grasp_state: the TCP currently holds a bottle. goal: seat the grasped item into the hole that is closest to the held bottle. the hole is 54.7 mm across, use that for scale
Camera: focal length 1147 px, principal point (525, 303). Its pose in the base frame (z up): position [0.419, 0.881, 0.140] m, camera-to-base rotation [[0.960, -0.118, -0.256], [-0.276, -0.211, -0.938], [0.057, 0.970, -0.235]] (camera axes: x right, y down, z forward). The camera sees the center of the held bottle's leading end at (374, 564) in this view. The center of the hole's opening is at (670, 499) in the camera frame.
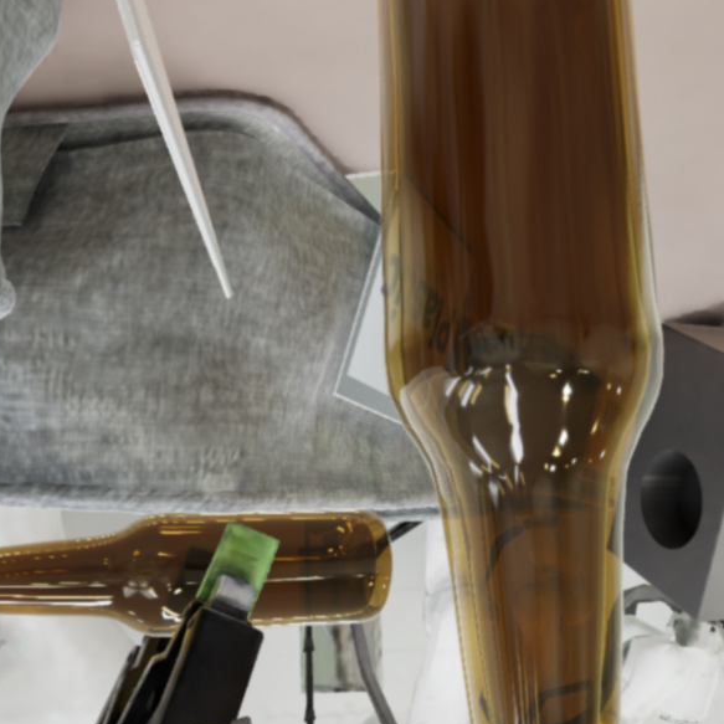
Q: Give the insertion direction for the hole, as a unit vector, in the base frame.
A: [0.67, -0.74, 0.00]
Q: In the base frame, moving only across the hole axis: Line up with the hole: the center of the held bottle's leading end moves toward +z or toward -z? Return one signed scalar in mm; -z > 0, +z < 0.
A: 28
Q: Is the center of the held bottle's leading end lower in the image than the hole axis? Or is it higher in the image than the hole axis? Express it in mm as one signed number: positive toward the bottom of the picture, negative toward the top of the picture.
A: 28
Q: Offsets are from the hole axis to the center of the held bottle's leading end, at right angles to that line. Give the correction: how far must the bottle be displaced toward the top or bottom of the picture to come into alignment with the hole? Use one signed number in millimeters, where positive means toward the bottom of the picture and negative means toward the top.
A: -28 mm
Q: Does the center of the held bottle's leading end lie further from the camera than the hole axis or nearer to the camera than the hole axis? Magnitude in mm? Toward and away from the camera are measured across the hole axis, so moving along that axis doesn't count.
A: 10 mm further
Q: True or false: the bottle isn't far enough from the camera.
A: False
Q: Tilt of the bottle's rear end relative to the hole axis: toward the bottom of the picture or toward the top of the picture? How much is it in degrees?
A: 0 degrees
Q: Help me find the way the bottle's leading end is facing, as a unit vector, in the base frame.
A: [0.68, -0.73, 0.01]
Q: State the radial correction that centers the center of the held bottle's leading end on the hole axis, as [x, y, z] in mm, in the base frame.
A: [8.7, 7.9, -27.8]
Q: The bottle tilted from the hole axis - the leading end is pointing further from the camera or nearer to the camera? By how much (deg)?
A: 1 degree nearer
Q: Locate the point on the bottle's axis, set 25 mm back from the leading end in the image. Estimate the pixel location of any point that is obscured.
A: (325, 566)
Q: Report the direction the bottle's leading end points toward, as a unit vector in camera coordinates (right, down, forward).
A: [0.86, 0.08, 0.51]
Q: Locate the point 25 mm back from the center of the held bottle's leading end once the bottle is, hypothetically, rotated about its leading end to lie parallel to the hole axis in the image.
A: (325, 566)
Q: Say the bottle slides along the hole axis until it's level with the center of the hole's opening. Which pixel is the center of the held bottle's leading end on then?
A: (661, 551)
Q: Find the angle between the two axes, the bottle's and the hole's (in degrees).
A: 1
